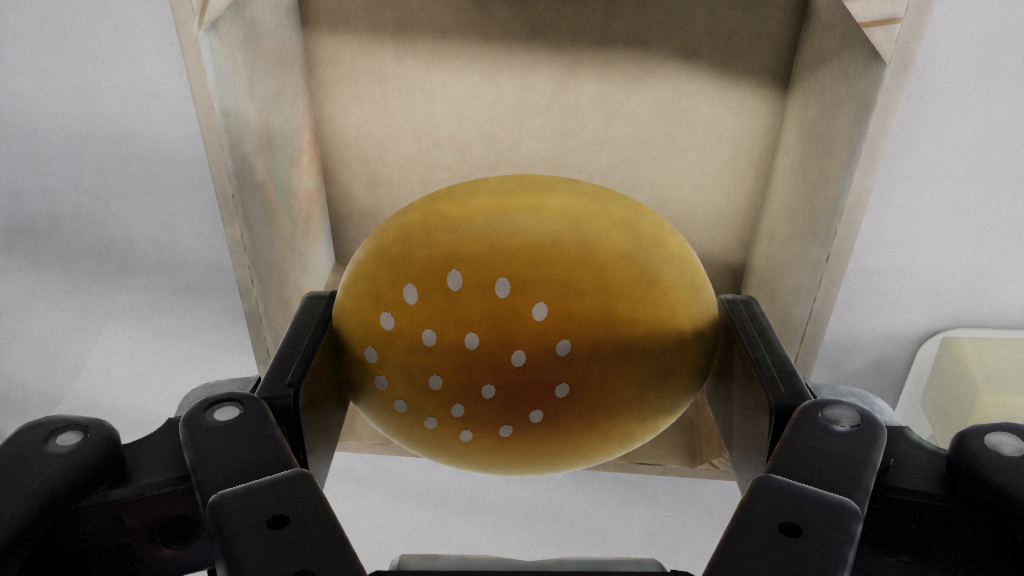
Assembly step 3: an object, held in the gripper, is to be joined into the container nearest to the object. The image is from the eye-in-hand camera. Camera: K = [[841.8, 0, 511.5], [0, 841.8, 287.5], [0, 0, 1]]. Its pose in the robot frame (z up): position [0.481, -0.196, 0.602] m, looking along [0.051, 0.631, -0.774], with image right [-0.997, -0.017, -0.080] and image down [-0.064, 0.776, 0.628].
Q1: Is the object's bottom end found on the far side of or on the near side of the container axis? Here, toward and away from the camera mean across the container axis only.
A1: near side
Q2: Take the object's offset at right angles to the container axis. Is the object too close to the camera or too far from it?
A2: Too close
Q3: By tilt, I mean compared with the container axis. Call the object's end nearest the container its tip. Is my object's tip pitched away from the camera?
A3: No.
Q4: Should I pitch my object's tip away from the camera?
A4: Yes.
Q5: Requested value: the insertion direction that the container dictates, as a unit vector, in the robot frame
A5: [0.00, 0.00, -1.00]
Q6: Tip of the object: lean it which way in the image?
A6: Right
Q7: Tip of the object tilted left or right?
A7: Left
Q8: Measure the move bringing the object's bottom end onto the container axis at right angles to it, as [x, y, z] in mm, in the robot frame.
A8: [0.8, 6.2, 0.0]
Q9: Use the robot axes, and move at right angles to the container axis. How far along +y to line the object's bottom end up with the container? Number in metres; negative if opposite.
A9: 0.0062
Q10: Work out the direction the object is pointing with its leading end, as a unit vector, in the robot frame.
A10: [0.08, -0.04, -1.00]
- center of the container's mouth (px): [527, 264]
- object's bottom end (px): [523, 323]
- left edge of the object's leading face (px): [339, 314]
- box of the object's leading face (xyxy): [339, 169, 708, 438]
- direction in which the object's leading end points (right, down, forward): [0.00, -0.66, 0.75]
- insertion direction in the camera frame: [0.08, -0.63, 0.77]
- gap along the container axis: 0.0258 m
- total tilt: 5°
